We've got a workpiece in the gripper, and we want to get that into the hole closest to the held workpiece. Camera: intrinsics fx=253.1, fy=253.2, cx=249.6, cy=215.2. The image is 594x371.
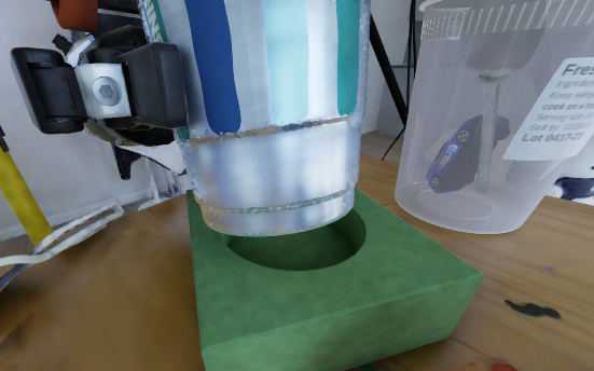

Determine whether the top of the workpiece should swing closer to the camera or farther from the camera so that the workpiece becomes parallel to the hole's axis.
Closer

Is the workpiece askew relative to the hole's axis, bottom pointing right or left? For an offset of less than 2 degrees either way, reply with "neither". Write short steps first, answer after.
Bottom at (276, 208)
50 mm back along its center line: (261, 87)
If it were straight, that would be at (276, 84)
The difference has a component of 16.5 px left
At about 2.69 px/mm, that's 16.5 / 2.69 = 6.1 mm
Its top leans asin(6.1 / 50) = 7° that way, so its bottom points right
Answer: Right

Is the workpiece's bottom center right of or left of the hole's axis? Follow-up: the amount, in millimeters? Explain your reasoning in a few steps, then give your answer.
Bottom at (276, 208), hole at (290, 220)
Gap along the axis ≈ 16.2 mm
Pushed straight in, it lands at (276, 236)
Its miss has a component of 13.6 px left
Scale that way ≈ 1.97 px/mm
Offset = 13.6 / 1.97 = 6.9 mm
Answer: Left, 6.9 mm

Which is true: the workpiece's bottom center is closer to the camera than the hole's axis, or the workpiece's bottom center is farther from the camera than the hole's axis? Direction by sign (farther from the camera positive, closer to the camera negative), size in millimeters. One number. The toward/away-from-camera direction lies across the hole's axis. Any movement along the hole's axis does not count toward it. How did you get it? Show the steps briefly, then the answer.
Bottom at (276, 208), hole at (290, 220)
Gap along the axis ≈ 16.2 mm
Pushed straight in, it lands at (276, 236)
Its miss has a component of 16.3 px closer to the camera
Scale that way ≈ 1.11 px/mm
Offset = 16.3 / 1.11 = 14.7 mm
Answer: -14.7

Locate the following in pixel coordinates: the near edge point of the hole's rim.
(291, 270)

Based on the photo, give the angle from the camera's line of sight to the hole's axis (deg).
57 degrees
